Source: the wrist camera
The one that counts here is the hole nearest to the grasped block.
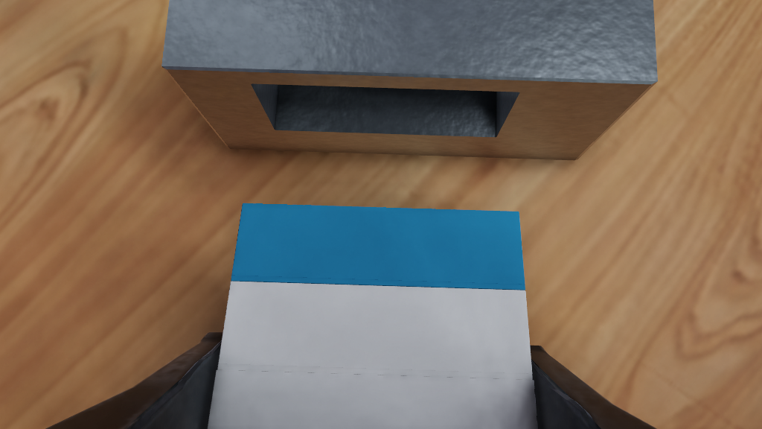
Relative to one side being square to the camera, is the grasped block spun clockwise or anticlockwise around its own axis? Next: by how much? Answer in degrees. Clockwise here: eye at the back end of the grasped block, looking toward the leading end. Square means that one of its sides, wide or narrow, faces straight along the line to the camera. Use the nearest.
1° anticlockwise
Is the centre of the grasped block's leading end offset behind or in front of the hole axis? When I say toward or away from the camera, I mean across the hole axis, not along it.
In front
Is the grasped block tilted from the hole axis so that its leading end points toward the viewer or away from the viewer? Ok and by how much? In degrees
16° away
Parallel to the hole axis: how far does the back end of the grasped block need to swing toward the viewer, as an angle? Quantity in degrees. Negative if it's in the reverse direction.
-16
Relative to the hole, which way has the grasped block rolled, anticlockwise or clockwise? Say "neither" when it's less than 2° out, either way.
neither
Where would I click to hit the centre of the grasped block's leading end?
(380, 237)
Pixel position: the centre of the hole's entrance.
(385, 113)
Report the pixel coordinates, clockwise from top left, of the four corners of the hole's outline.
(250, 83), (520, 92), (496, 137), (274, 130)
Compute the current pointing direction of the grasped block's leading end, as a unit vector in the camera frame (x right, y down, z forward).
[0.03, -0.89, 0.46]
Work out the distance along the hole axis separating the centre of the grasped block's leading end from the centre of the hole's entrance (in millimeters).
34.6
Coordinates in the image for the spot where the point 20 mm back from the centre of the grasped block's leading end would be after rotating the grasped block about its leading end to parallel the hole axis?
(377, 317)
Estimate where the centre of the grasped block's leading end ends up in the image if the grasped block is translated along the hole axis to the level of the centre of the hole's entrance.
(385, 107)
